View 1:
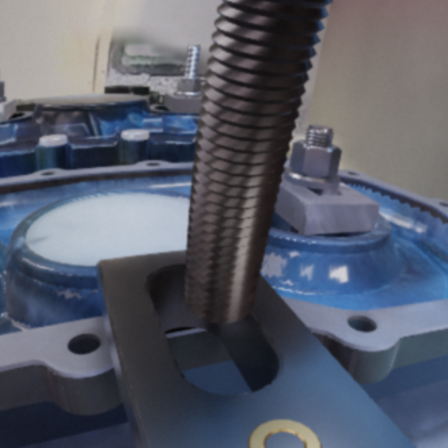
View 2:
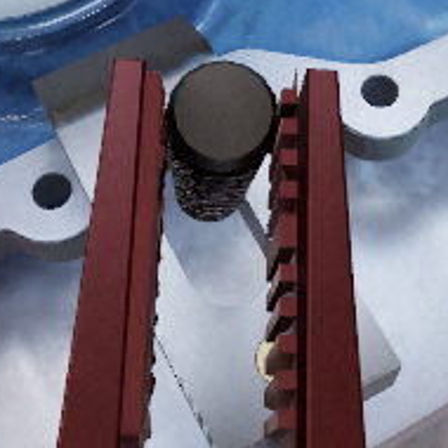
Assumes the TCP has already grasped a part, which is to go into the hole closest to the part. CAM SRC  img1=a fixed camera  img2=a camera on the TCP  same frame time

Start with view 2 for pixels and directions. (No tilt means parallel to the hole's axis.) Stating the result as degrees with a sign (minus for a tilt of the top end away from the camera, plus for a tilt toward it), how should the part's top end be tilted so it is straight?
-17.5°
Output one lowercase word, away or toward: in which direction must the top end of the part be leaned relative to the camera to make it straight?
away
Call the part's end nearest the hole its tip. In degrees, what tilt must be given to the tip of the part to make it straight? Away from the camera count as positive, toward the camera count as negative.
-17.5°
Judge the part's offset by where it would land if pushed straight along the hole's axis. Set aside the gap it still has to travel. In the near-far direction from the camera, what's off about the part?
It's too far from the camera.
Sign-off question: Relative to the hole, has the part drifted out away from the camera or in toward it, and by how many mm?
Out away from the camera, 1.2 mm
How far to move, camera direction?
1.2 mm toward the camera.
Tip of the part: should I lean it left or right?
Right.
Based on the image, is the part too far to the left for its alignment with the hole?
No
